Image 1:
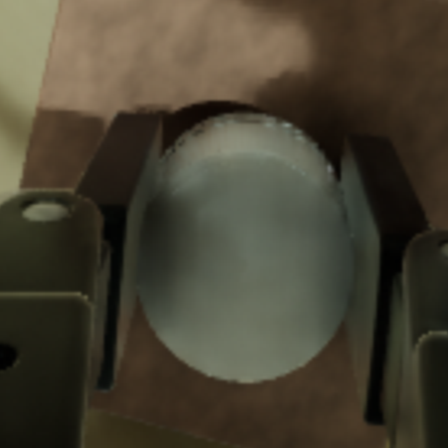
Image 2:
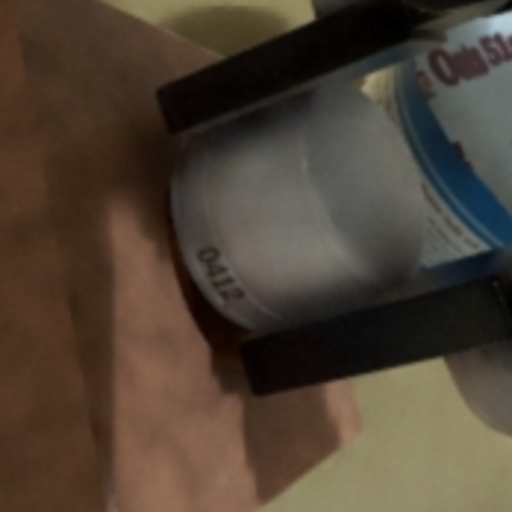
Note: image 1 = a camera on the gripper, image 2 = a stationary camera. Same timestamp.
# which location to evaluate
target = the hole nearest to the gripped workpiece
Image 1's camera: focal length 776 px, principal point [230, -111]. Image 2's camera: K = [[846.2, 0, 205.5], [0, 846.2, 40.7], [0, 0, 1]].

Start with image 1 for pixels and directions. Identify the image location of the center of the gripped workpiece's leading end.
[244, 215]
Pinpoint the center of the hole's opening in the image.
[222, 192]
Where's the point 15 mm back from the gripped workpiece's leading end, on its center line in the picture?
[244, 245]
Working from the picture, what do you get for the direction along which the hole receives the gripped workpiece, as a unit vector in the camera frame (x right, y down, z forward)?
[0.06, -0.16, 0.99]
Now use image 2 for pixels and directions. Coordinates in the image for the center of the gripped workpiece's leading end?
[244, 221]
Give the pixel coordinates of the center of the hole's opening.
[220, 256]
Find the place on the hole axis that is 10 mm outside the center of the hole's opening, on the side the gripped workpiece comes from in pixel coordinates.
[278, 239]
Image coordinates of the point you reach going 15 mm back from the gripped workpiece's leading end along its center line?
[323, 195]
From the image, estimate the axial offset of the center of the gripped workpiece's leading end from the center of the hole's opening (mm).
6
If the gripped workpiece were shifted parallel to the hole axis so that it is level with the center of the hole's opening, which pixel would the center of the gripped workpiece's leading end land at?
[212, 231]
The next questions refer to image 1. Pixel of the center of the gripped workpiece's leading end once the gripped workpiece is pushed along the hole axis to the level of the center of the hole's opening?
[246, 196]
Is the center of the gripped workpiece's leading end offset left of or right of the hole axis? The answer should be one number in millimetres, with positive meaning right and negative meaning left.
+4
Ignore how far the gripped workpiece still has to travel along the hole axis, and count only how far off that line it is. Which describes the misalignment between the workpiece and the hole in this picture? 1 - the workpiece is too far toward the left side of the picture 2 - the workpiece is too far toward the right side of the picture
2
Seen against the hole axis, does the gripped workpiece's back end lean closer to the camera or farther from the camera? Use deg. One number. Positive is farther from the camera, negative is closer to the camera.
-16.7
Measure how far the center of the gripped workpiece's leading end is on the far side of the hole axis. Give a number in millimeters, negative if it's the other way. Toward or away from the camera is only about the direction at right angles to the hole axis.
0
